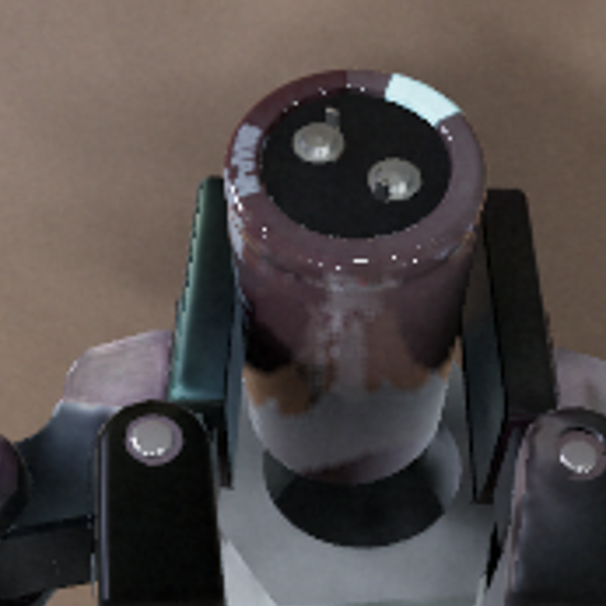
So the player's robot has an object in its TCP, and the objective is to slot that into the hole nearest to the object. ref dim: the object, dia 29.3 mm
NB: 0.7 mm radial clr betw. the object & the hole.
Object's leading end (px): [345, 401]
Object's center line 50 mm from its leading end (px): [353, 213]
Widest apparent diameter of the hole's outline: 198 px
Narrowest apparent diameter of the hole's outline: 160 px
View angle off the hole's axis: 31.4°
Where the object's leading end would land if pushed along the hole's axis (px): [344, 434]
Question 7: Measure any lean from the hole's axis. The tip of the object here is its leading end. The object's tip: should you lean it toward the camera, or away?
toward
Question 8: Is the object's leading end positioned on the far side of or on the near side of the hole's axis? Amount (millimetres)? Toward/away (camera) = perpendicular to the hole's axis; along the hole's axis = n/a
Far side, 5.7 mm
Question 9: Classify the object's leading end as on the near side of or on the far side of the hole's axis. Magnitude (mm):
Far side, 5.7 mm
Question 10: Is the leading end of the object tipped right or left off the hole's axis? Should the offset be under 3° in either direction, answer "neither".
neither
